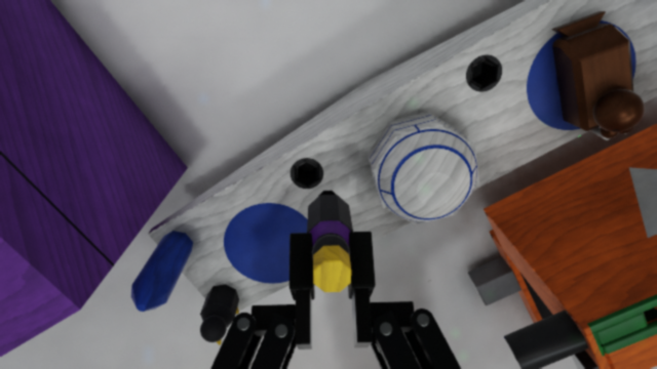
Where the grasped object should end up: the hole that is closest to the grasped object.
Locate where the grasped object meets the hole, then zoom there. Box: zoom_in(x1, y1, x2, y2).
zoom_in(270, 140, 390, 260)
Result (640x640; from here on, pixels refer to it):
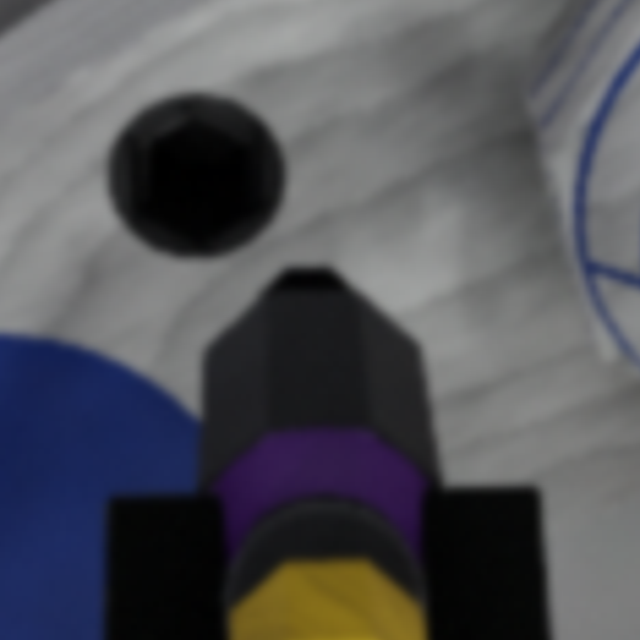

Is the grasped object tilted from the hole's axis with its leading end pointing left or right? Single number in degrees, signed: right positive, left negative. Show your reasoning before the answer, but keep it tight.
Leading end at (307, 300)
30 mm back along its center line: (319, 512)
If it were straight, that would be at (322, 519)
The difference has a component of 2.9 px left
At about 17.16 px/mm, that's 2.9 / 17.16 = 0.2 mm
Its back end leans asin(0.2 / 30) = 0° that way
=> 0

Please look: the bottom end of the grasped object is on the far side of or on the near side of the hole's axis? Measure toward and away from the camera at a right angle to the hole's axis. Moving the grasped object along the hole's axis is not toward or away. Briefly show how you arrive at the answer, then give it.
Leading end at (307, 300), hole at (196, 177)
Gap along the axis ≈ 20.4 mm
Pushed straight in, it lands at (300, 190)
Its miss has a component of 14.1 px to the far side
Scale that way ≈ 11.78 px/mm
Offset = 14.1 / 11.78 = 1.2 mm
=> Far side

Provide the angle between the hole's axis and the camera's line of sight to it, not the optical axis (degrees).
22
